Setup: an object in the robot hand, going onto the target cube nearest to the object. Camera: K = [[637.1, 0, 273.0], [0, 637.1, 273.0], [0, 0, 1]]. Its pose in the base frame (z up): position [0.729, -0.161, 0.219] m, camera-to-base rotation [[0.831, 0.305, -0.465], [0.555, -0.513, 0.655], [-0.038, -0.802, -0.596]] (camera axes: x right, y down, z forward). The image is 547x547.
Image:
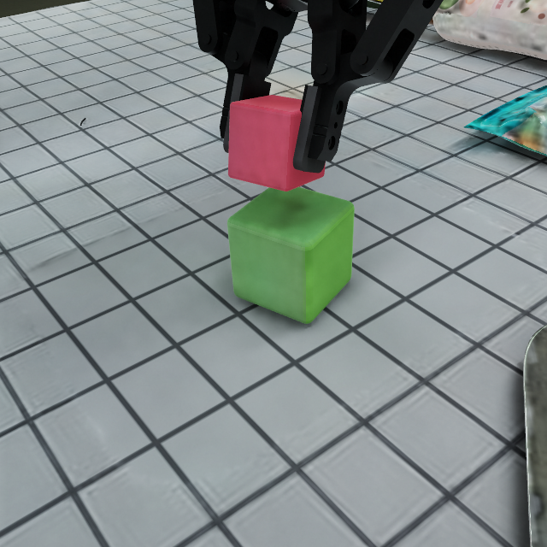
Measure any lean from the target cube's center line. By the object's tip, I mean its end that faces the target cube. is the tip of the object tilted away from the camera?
no
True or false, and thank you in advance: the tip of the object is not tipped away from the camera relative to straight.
True
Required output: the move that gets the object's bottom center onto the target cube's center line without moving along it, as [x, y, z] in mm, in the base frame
[7.2, 1.4, 0.0]
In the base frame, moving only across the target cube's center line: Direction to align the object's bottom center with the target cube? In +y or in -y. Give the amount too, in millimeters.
+y, 1.4 mm
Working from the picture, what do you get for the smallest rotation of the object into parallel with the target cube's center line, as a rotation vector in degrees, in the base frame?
[13, 2, 0]
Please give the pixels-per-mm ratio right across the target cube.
2.0
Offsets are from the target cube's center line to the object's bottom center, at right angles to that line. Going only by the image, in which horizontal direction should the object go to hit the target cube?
Rightward
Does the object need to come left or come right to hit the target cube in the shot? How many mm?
Right, 6.8 mm
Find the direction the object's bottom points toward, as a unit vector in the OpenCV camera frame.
[-0.06, 0.91, 0.42]
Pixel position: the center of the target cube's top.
(291, 209)
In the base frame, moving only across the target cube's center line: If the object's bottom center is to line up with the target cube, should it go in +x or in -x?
+x
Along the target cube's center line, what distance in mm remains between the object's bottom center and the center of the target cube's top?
16.8 mm
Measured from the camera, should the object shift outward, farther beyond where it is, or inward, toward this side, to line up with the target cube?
Inward
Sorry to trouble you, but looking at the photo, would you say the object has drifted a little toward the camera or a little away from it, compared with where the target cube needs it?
away
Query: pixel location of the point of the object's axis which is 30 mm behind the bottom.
(280, 116)
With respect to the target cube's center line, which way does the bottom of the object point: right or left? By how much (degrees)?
Left, 5°
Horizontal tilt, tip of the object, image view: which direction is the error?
Left
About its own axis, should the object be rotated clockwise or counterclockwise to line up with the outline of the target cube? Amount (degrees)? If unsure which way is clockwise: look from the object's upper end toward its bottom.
0°
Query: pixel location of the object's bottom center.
(276, 177)
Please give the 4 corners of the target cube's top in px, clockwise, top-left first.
(226, 217), (277, 179), (354, 200), (307, 244)
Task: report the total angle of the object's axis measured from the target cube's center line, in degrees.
13°
